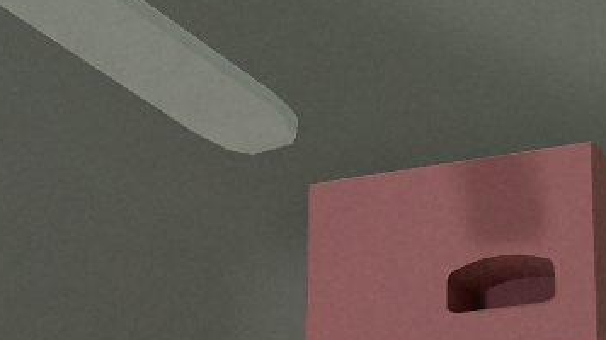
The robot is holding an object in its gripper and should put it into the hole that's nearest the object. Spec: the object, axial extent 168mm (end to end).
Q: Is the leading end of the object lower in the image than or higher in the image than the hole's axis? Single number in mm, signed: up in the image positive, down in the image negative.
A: 0.7
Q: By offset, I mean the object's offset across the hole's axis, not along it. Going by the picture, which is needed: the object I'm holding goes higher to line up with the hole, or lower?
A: lower
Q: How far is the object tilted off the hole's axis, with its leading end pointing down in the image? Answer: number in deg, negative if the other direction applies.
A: 5.7
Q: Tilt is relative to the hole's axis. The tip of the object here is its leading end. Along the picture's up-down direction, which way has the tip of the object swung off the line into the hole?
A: Downward
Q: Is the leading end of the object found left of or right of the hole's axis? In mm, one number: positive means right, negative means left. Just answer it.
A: -6.9
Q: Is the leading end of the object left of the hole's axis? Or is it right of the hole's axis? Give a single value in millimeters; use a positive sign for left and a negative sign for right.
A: 6.9
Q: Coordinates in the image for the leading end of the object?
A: (273, 140)
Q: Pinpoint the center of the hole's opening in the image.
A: (500, 281)
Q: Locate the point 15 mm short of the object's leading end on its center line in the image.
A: (184, 80)
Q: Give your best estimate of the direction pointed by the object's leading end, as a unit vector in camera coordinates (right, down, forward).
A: [0.49, 0.38, 0.78]
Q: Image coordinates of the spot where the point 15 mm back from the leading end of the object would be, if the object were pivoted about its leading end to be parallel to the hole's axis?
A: (206, 88)
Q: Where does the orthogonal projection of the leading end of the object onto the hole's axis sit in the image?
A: (329, 139)
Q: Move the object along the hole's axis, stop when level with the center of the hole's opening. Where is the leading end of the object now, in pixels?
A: (454, 281)
